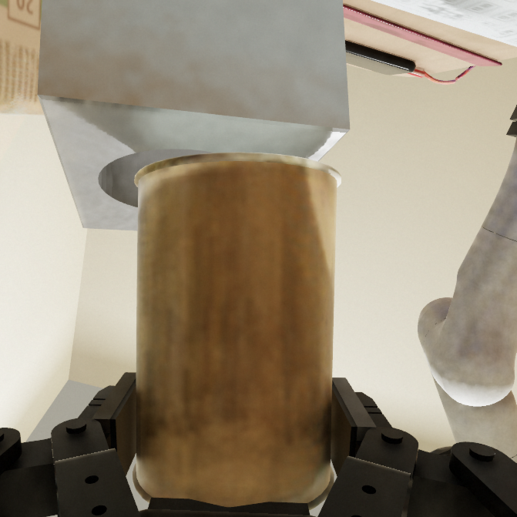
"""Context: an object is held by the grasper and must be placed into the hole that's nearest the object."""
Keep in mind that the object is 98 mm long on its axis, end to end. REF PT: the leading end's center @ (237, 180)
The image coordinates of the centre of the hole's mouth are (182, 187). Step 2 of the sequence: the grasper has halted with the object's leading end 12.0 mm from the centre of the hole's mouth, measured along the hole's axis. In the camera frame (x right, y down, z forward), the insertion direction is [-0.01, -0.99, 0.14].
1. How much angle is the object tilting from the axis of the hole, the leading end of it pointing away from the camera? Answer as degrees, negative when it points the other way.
-10
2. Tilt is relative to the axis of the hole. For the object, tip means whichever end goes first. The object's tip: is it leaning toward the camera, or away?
toward
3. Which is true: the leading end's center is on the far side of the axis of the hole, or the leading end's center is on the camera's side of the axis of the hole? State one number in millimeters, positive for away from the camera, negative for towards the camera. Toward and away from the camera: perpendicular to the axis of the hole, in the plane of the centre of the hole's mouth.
-35.0
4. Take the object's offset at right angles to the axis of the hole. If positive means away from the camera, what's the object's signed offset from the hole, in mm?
-35.0 mm
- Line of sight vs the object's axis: 77°
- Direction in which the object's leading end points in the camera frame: [0.00, -1.00, -0.04]
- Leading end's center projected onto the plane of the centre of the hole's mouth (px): (236, 146)
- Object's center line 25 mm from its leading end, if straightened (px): (238, 254)
